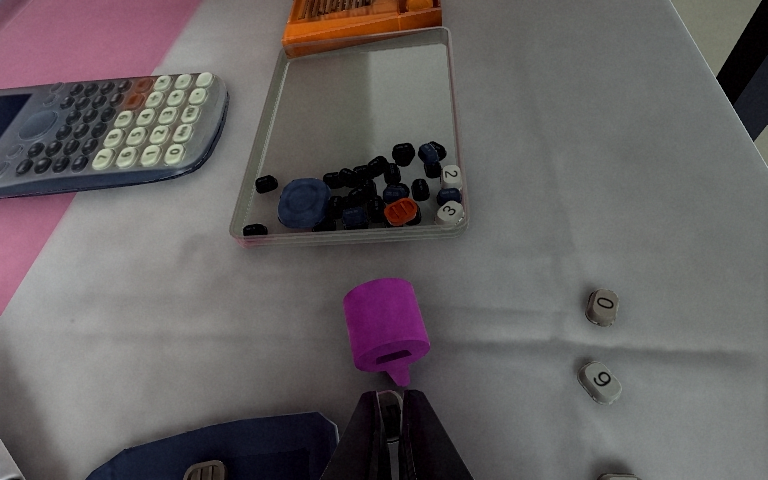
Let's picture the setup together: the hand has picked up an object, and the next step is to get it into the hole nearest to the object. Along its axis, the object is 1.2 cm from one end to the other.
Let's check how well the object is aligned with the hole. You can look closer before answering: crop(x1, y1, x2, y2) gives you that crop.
crop(310, 330, 440, 460)
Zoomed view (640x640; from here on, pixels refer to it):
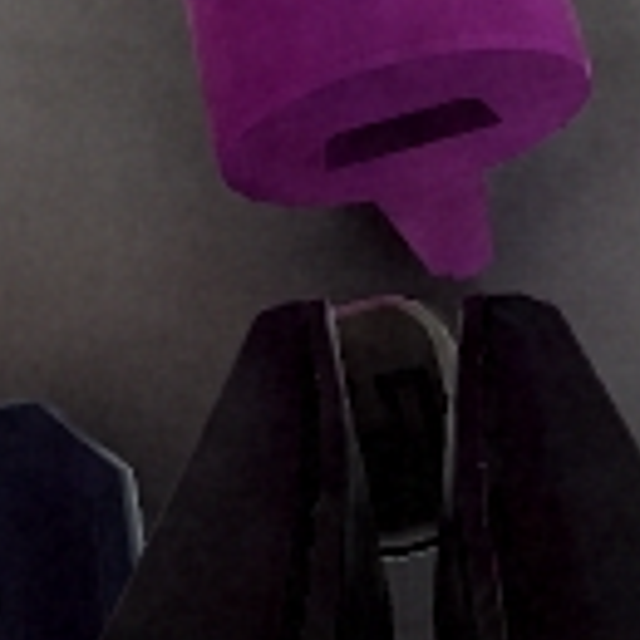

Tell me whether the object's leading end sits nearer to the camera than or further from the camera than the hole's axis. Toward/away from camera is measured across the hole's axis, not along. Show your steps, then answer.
Leading end at [361, 295], hole at [408, 131]
Gap along the axis ≈ 6.2 mm
Pushed straight in, it lands at [334, 173]
Its miss has a component of 22.2 px further from the camera
Scale that way ≈ 6.68 px/mm
Offset = 22.2 / 6.68 = 3.3 mm
So: Further

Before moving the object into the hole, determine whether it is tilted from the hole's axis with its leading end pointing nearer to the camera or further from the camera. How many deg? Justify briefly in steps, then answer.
Leading end at [361, 295]
10 mm back along its center line: [409, 511]
If it were straight, that would be at [409, 510]
The difference has a component of 1.1 px further from the camera
At about 4.17 px/mm, that's 1.1 / 4.17 = 0.3 mm
Its tail end leans asin(0.3 / 10) = 2° that way, so its leading end points nearer to the camera
So: Nearer, 2°
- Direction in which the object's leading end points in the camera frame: [-0.22, -0.81, 0.54]
